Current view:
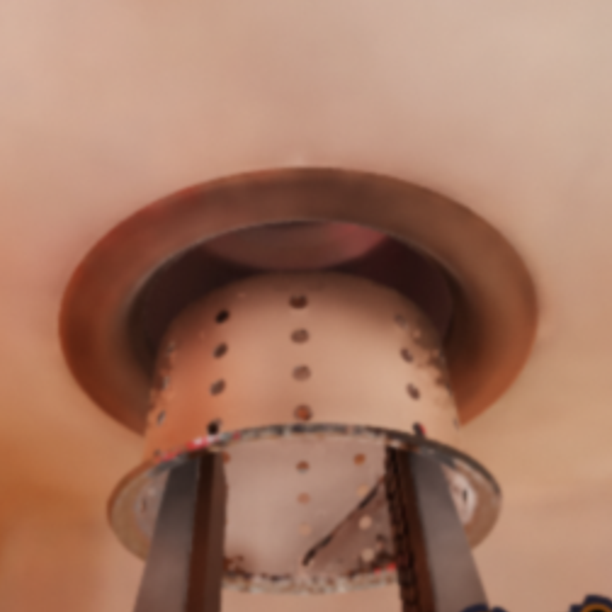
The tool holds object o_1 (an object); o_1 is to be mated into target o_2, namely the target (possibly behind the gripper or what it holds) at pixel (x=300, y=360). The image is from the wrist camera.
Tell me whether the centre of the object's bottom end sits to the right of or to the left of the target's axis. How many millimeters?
0 mm

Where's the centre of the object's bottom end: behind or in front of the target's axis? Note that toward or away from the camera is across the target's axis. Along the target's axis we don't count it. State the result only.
in front
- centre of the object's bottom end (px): x=299, y=359
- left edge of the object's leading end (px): x=162, y=364
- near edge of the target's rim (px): x=294, y=220
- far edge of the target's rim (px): x=303, y=454
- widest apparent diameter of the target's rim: 385 px
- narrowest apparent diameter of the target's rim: 231 px
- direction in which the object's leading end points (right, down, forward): [0.01, -0.88, 0.47]
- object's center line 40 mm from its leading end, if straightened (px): x=305, y=520
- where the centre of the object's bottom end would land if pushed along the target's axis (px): x=299, y=345
